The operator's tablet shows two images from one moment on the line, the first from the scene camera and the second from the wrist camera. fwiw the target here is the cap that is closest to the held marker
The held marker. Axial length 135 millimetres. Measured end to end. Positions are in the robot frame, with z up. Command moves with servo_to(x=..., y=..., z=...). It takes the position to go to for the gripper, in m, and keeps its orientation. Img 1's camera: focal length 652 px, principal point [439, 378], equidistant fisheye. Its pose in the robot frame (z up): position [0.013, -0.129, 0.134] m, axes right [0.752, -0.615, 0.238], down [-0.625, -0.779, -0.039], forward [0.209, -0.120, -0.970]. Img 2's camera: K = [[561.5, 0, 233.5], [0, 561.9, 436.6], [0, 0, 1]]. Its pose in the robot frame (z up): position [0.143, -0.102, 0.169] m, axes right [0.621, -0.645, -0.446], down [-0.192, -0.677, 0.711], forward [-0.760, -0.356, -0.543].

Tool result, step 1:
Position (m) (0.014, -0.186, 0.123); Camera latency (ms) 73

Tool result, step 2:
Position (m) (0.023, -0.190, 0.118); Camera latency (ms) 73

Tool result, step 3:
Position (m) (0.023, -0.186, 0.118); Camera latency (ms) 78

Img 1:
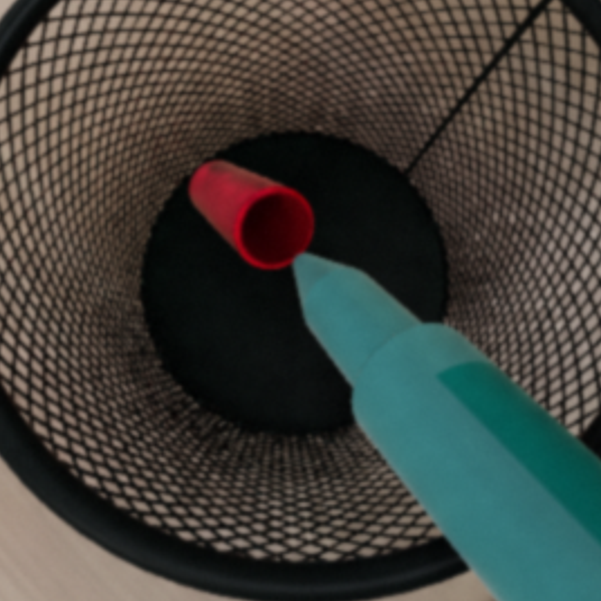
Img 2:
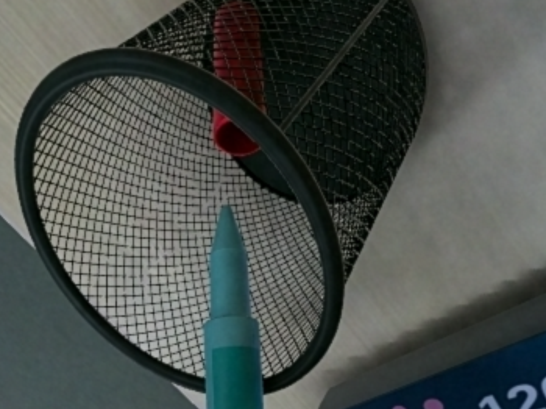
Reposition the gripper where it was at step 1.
servo_to(x=0.014, y=-0.186, z=0.123)
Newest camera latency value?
78 ms
